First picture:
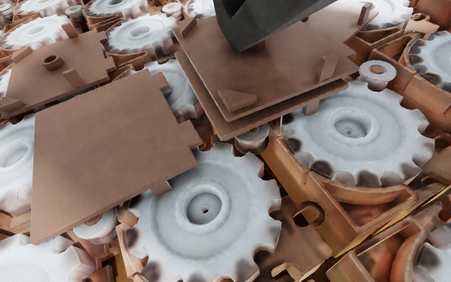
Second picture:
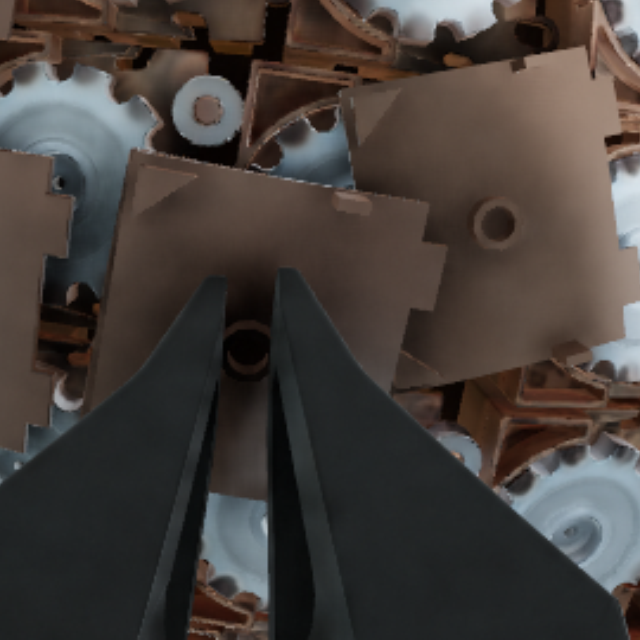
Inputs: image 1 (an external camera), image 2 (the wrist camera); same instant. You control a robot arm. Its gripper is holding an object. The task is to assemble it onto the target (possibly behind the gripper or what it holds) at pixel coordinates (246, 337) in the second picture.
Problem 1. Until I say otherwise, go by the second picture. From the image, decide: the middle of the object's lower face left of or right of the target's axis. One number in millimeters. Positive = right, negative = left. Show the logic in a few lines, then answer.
Leading end at (263, 346), target at (246, 337)
Gap along the axis ≈ 5.5 mm
Pushed straight on, it lands at (263, 338)
Its miss has a component of 16.8 px right
Scale that way ≈ 5.81 px/mm
Offset = 16.8 / 5.81 = 2.9 mm
So: 2.9

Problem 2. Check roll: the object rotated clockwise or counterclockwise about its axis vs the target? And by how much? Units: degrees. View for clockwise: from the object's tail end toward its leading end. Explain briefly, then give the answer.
Across its leading end, its midline runs from (106, 316) to (415, 368)
Matched to the target, that would run from (107, 314) to (415, 370)
So it's rolled about 1° counterclockwise
So: 1° counterclockwise

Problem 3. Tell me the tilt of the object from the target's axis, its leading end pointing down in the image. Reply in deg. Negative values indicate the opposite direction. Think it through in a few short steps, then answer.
Leading end at (263, 346)
10 mm back along its center line: (263, 367)
If it were straight, that would be at (262, 363)
The difference has a component of 4.1 px down in the image
At about 6.14 px/mm, that's 4.1 / 6.14 = 0.7 mm
Its tail end leans asin(0.7 / 10) = 4° that way, so its leading end points up in the image
So: -4
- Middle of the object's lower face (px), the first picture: (258, 48)
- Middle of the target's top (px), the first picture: (253, 63)
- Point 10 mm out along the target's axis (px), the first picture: (252, 40)
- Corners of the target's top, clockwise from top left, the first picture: (172, 52), (275, 15), (361, 79), (219, 139)
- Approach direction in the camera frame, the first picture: [0.14, 0.61, 0.78]
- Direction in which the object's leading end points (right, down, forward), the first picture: [0.07, 0.58, 0.81]
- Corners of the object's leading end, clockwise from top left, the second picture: (135, 149), (452, 206), (376, 509), (84, 461)
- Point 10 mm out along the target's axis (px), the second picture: (244, 353)
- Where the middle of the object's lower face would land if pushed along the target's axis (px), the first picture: (259, 60)

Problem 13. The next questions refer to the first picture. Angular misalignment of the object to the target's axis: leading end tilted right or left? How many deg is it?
4° left

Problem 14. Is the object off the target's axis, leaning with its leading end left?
Yes
